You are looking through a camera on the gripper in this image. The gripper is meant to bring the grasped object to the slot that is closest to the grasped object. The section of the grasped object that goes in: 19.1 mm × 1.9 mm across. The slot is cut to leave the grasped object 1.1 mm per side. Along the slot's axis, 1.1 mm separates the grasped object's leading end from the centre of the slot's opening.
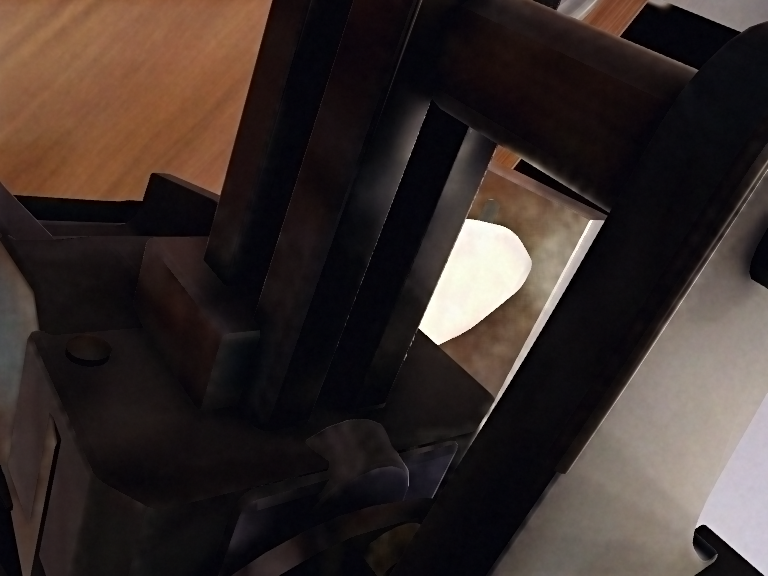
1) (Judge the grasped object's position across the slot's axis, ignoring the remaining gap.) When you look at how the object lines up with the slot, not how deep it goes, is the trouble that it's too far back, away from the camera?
No
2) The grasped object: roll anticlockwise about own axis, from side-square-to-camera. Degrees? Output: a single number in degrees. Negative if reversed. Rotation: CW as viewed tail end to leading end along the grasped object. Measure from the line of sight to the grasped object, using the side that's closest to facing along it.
-19.0
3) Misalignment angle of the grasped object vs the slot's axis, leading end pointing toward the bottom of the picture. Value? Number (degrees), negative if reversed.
-1.3
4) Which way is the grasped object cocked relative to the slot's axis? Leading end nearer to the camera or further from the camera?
nearer
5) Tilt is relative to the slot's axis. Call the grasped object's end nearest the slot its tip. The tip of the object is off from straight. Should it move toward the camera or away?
away
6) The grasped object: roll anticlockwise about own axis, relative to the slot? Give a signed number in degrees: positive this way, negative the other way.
18.2
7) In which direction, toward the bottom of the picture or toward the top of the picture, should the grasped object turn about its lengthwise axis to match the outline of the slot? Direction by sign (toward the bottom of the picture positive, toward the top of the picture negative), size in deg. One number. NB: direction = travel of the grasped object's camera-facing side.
18.2
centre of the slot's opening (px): (475, 242)
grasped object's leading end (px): (529, 265)
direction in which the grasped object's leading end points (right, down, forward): [0.66, -0.11, 0.75]
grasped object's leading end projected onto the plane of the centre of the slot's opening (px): (530, 265)
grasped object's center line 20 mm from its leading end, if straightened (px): (497, 270)
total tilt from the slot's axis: 12.2 deg
